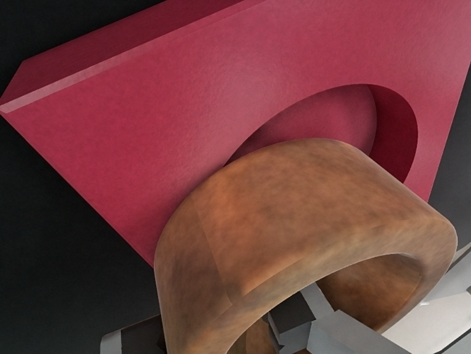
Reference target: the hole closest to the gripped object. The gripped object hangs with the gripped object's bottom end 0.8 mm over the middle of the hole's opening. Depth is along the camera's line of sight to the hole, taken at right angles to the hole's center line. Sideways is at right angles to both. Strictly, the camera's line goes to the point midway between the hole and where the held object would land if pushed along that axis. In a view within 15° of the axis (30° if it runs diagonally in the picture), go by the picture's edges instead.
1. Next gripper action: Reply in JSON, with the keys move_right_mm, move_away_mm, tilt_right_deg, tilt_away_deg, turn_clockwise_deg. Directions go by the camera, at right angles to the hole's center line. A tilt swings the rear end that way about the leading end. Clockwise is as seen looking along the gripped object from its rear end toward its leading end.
{"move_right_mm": 18.4, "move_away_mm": -1.2, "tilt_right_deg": 1, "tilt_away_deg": 1, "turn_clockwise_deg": 0}
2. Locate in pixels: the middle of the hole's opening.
[316, 202]
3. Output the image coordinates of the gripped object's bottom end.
[273, 238]
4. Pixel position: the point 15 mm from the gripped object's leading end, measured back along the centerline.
[295, 276]
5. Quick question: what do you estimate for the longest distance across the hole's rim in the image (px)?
254 px
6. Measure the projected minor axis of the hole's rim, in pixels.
147 px
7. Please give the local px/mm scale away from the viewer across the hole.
1.7
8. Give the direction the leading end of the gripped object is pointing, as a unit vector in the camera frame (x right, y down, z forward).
[-0.34, -0.59, 0.73]
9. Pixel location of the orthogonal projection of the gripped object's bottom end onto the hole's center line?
[317, 204]
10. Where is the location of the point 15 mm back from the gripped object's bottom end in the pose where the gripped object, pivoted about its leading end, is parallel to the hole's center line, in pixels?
[296, 276]
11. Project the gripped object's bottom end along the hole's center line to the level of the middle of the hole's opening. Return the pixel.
[272, 236]
